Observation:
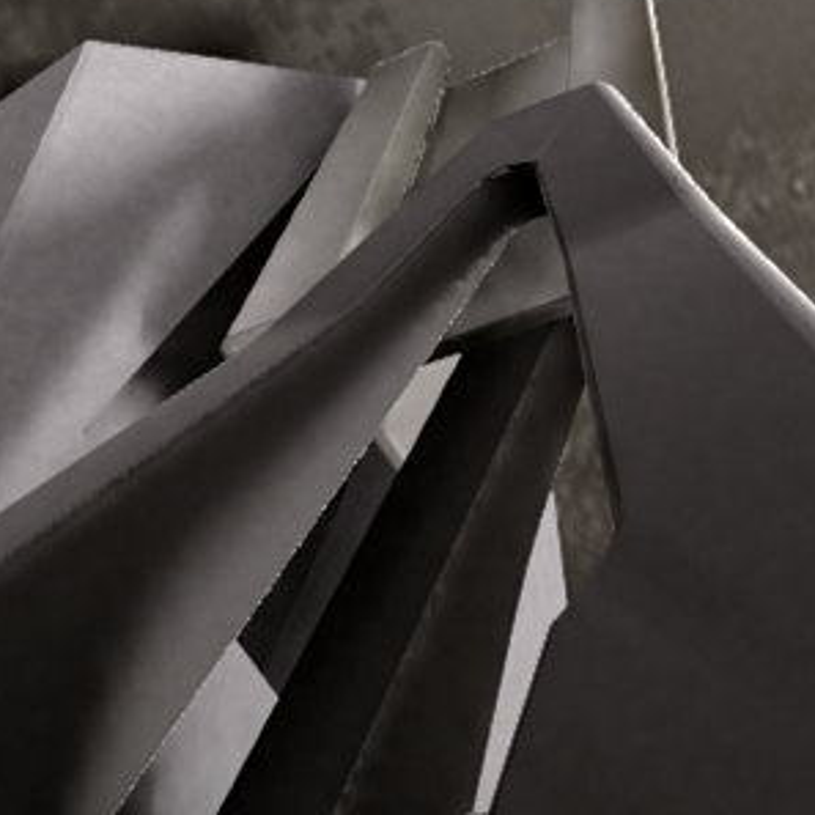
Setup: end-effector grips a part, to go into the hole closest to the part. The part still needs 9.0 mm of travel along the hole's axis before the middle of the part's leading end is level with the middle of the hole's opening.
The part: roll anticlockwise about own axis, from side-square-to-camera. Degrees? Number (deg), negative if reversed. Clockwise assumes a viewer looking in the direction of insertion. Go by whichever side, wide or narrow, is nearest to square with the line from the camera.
35.8
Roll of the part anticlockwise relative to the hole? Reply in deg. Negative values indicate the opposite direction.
8.4
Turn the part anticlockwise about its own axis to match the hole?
No
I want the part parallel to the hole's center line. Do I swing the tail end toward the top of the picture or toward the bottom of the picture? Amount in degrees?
Up, 4.9 deg
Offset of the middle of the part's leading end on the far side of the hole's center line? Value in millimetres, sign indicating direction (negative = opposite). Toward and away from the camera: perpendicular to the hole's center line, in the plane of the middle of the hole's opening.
5.6
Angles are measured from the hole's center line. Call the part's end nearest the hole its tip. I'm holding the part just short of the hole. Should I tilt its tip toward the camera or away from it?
Away from the camera.
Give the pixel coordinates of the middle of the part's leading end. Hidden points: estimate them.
[403, 309]
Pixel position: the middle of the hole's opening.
[347, 404]
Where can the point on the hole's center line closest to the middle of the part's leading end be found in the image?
[401, 379]
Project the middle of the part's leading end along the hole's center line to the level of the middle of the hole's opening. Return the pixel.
[353, 334]
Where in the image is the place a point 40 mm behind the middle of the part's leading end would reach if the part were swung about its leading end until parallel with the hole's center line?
[654, 186]
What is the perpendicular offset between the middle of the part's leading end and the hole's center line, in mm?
9.5 mm
